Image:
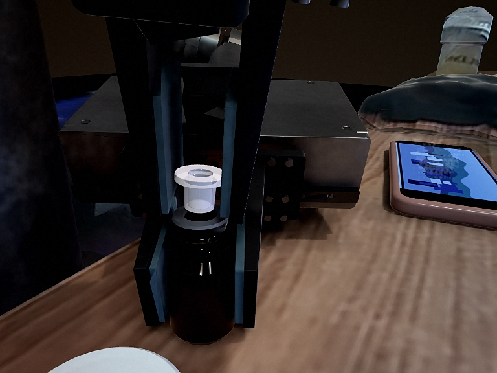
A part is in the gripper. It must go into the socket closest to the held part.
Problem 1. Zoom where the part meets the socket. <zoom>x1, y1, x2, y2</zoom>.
<zoom>140, 140, 240, 240</zoom>
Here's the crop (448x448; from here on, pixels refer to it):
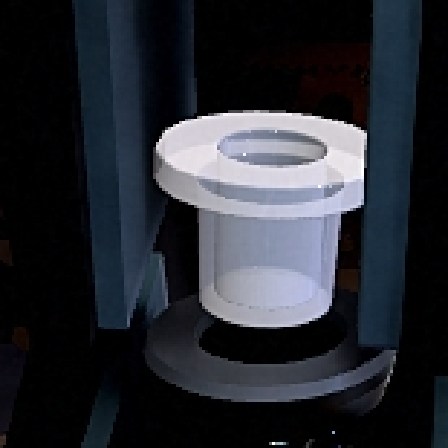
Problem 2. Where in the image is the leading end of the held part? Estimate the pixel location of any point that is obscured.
(266,300)
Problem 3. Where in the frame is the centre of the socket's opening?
(271,329)
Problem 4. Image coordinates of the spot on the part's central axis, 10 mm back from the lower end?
(271,177)
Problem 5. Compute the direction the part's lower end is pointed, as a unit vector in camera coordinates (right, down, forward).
[-0.08, 0.93, 0.36]
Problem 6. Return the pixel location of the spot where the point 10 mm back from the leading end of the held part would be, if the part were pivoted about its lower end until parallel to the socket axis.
(262,177)
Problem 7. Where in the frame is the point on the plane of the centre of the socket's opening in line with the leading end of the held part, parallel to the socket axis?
(266,319)
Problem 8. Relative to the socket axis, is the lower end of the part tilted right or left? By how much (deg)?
left, 3 deg
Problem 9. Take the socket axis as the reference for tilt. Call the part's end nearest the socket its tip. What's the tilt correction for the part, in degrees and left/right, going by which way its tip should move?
3° right
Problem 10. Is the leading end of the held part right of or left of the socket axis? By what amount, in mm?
left, 0.3 mm
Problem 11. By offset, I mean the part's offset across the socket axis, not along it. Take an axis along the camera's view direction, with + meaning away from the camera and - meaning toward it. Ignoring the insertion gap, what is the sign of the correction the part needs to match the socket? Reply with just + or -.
-
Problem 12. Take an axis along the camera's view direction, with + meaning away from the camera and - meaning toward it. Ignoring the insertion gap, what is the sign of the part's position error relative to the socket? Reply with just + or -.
+
